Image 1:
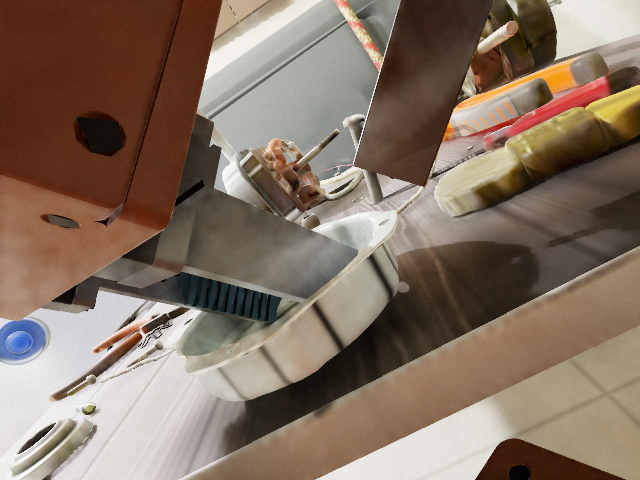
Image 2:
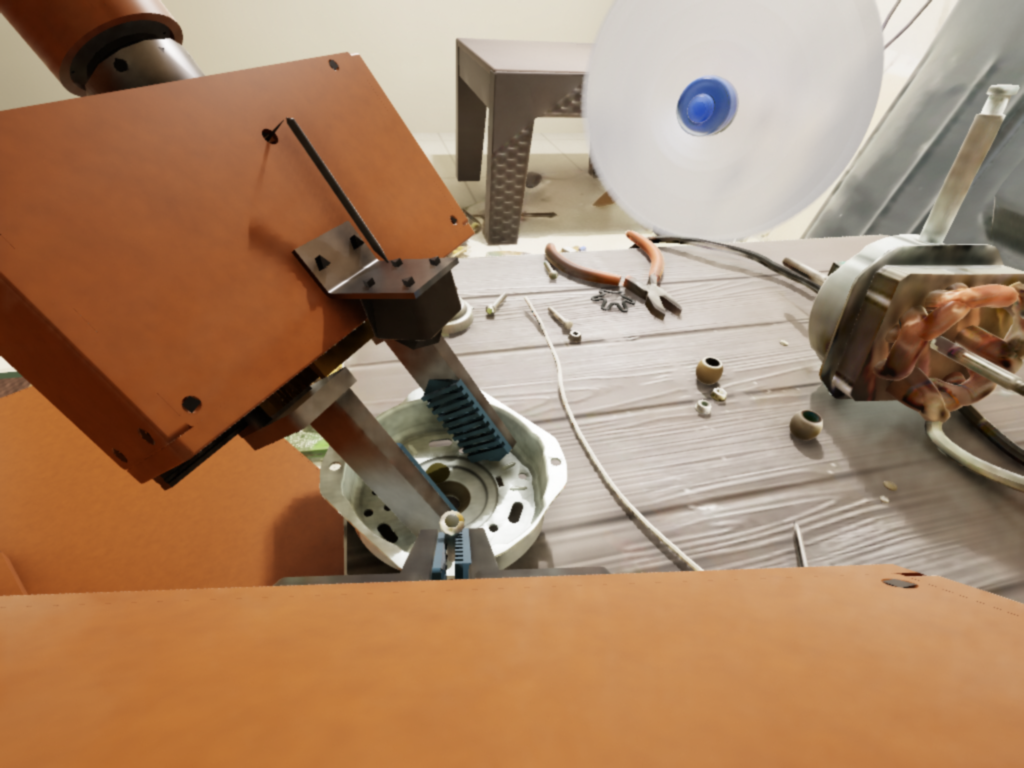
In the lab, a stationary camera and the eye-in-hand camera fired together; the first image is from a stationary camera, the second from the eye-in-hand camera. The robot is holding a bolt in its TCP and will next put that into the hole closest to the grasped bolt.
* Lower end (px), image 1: [378, 201]
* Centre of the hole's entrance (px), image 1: [384, 222]
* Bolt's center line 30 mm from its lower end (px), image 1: [352, 116]
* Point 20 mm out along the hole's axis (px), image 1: [355, 172]
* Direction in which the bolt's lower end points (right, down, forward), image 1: [0.33, 0.91, 0.27]
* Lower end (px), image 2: [452, 556]
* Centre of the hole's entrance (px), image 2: [445, 563]
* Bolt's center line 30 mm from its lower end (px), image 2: [452, 521]
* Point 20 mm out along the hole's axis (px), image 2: [444, 530]
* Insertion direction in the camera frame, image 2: [-0.06, 0.77, 0.64]
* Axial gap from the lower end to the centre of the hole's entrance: 7 mm
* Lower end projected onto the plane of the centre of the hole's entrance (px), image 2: [453, 567]
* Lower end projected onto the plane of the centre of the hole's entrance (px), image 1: [388, 218]
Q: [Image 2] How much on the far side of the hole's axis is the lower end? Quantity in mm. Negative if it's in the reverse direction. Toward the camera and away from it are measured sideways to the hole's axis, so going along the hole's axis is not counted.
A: -2
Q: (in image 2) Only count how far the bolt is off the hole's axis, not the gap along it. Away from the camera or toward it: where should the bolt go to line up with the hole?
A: Away from it
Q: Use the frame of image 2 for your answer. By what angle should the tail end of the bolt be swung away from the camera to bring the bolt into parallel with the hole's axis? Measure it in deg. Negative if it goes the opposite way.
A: 12.4
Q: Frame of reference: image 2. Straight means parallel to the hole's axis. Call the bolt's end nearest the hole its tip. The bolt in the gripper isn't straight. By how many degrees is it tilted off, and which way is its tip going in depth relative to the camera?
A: 12.4°, tip away from the camera
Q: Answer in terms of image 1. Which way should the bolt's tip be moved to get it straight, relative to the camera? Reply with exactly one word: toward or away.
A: toward
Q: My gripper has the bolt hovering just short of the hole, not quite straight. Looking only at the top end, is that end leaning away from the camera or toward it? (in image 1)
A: Toward the camera.
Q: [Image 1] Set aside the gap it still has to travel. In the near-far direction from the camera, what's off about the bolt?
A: It's too far from the camera.
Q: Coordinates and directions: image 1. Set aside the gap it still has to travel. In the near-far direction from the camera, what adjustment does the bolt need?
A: Move it nearer the camera.
